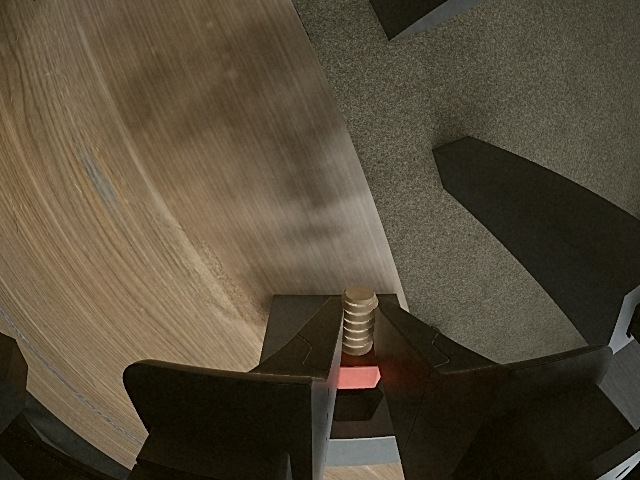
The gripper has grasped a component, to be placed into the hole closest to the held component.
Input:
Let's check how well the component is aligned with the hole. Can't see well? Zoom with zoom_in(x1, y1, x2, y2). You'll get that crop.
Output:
zoom_in(230, 190, 480, 440)
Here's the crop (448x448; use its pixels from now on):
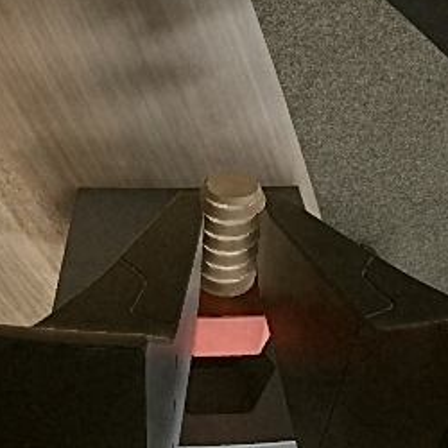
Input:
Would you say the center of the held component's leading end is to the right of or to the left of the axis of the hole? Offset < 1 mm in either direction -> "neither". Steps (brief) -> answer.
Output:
Leading end at (221, 316), hole at (216, 369)
Gap along the axis ≈ 25.6 mm
Pushed straight in, it lands at (214, 375)
Its miss has a component of 1.8 px to the left
Scale that way ≈ 3.91 px/mm
Offset = 1.8 / 3.91 = 0.5 mm
=> neither
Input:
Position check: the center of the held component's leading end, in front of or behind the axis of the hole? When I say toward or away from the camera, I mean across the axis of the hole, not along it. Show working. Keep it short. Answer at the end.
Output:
Leading end at (221, 316), hole at (216, 369)
Gap along the axis ≈ 25.6 mm
Pushed straight in, it lands at (214, 375)
Its miss has a component of 7.0 px toward the viewer
Scale that way ≈ 3.18 px/mm
Offset = 7.0 / 3.18 = 2.2 mm
=> In front
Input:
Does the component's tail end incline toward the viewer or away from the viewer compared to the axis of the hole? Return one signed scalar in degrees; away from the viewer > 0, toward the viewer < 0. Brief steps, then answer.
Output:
If it were straight, the component would be seen about 38° from end-on
It's seen about 44° from end-on
Its tail end leans 44 - 38 = 6° away from the viewer, so its leading end points toward the viewer
=> 6
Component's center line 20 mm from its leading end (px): (228, 247)
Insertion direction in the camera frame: [0.01, 0.88, 0.47]
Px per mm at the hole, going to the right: 3.9
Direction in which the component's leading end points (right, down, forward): [-0.01, 0.93, 0.37]
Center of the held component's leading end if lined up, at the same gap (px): (223, 309)
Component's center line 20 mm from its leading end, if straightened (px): (227, 254)
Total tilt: 6°
